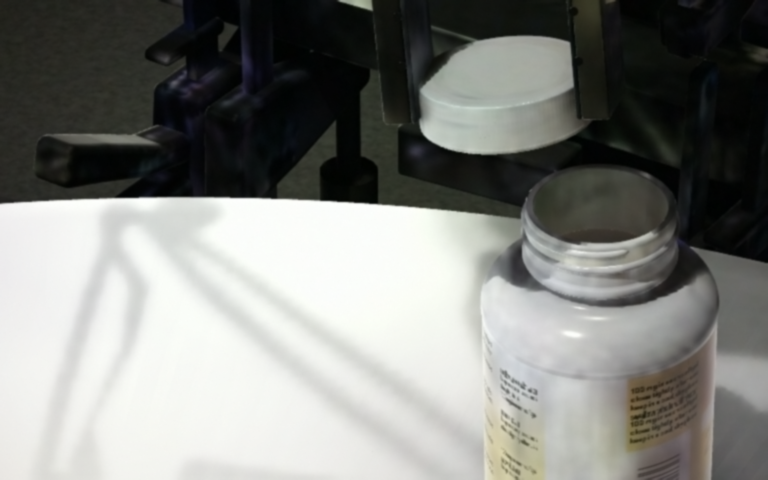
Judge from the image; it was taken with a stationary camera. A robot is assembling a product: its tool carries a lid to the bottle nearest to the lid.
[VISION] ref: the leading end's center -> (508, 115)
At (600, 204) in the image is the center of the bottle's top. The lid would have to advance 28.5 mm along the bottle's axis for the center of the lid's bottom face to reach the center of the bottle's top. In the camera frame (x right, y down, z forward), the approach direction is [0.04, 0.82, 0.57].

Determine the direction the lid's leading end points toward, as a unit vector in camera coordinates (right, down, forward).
[0.12, 0.89, 0.45]
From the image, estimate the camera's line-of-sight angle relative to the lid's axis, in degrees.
66
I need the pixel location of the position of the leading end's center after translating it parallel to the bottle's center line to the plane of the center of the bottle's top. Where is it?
(510, 221)
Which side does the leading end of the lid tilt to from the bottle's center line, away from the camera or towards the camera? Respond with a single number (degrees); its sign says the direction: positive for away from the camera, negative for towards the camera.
-8
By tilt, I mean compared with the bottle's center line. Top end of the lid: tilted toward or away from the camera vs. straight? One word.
away
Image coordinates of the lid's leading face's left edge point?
(420, 123)
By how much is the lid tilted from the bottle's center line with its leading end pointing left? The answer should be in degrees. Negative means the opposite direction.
-5
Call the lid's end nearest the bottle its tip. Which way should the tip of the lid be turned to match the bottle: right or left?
Left
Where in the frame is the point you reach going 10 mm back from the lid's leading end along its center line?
(504, 75)
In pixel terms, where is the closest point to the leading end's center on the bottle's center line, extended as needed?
(602, 99)
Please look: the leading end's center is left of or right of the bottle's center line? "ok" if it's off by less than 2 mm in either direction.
Left
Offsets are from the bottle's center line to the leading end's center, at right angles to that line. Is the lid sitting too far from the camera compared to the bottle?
No
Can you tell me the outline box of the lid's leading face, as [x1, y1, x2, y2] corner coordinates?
[420, 79, 597, 154]
